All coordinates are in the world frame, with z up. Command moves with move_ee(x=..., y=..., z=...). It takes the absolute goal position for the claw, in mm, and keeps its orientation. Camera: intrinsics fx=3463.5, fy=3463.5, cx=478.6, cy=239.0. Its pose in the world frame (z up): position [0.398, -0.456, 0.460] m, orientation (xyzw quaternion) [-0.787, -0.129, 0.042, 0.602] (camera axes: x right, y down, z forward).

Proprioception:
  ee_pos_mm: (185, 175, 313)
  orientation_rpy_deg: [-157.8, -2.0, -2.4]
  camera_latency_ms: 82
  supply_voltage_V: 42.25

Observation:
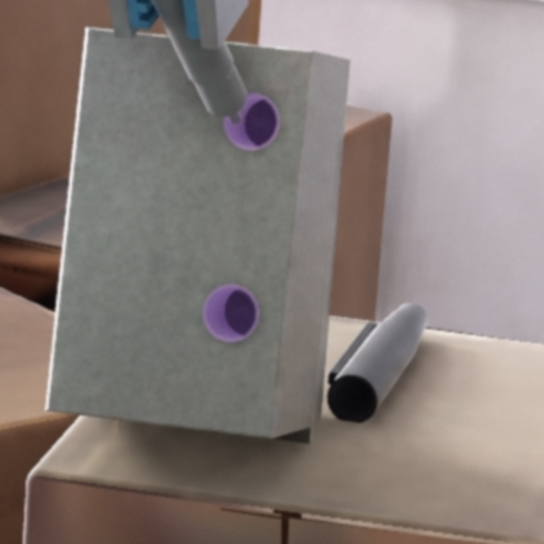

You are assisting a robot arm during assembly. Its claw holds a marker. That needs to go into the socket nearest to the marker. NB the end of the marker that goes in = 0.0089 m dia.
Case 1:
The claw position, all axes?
(185, 175, 313)

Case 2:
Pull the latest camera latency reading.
82 ms

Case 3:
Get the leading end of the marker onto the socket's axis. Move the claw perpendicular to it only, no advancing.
move_ee(x=188, y=175, z=313)
